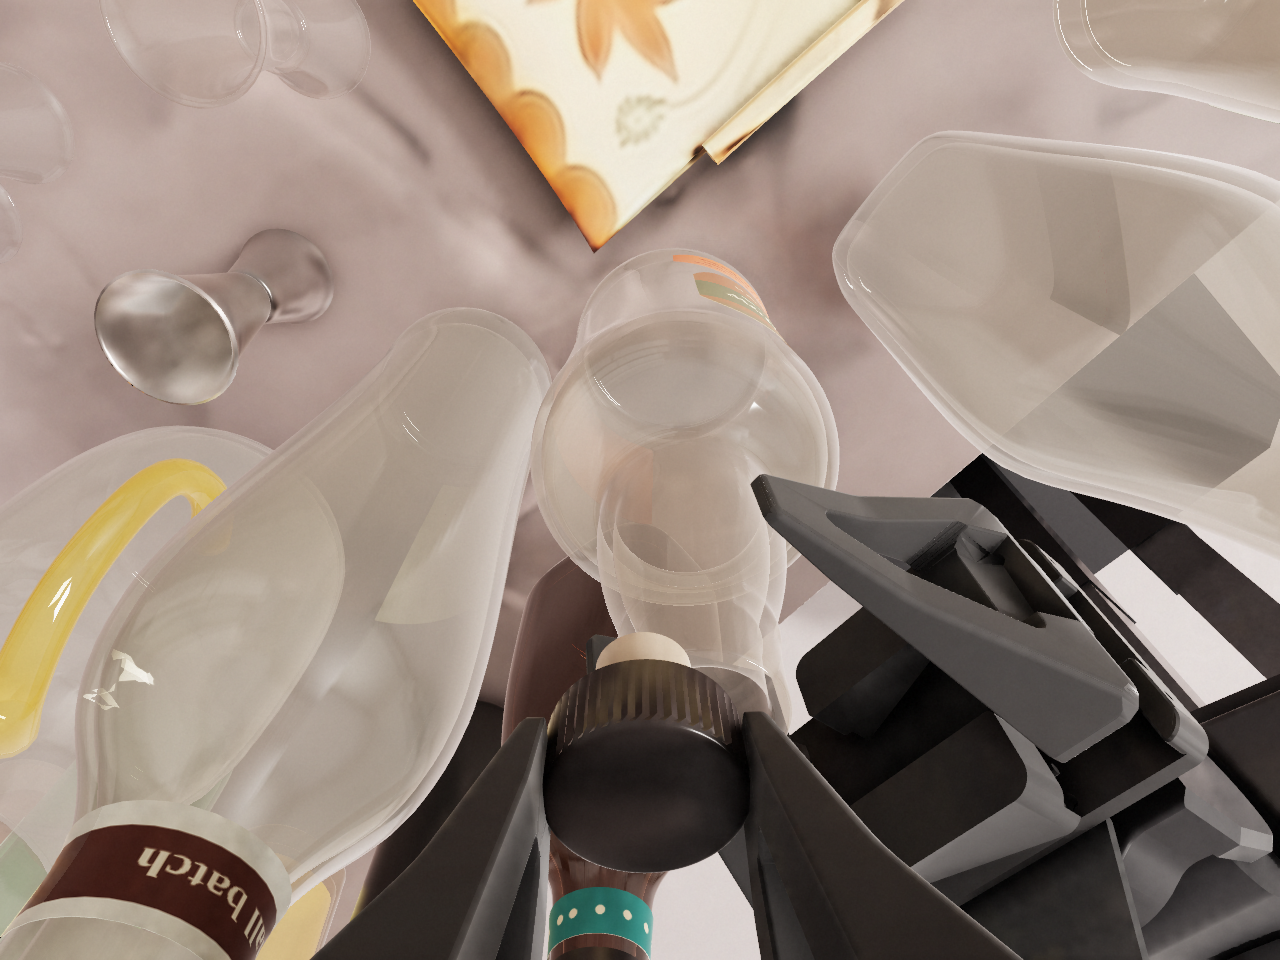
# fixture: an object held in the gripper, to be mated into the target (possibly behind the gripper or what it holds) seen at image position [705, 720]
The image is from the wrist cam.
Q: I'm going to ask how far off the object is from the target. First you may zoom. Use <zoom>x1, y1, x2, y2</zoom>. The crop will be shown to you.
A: <zoom>460, 490, 860, 890</zoom>
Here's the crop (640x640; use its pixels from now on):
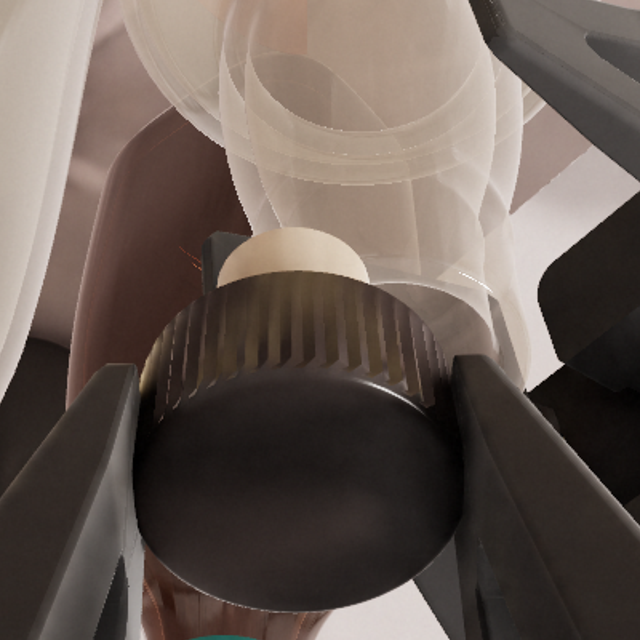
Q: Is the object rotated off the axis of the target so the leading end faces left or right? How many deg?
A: Left, 2 degrees
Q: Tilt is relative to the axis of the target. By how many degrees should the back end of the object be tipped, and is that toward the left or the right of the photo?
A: 2°, toward the left.
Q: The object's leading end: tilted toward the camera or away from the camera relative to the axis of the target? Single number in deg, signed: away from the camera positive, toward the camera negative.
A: 2
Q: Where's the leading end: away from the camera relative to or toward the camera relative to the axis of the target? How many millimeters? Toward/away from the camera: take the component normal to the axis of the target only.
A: Toward, 13 mm
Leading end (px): (293, 283)
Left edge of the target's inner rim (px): (284, 371)
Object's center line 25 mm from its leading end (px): (298, 479)
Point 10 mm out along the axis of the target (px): (398, 442)
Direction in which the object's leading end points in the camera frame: [-0.01, -0.43, 0.90]
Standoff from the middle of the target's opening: 1 mm
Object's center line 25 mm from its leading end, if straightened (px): (290, 486)
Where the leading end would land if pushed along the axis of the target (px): (293, 276)
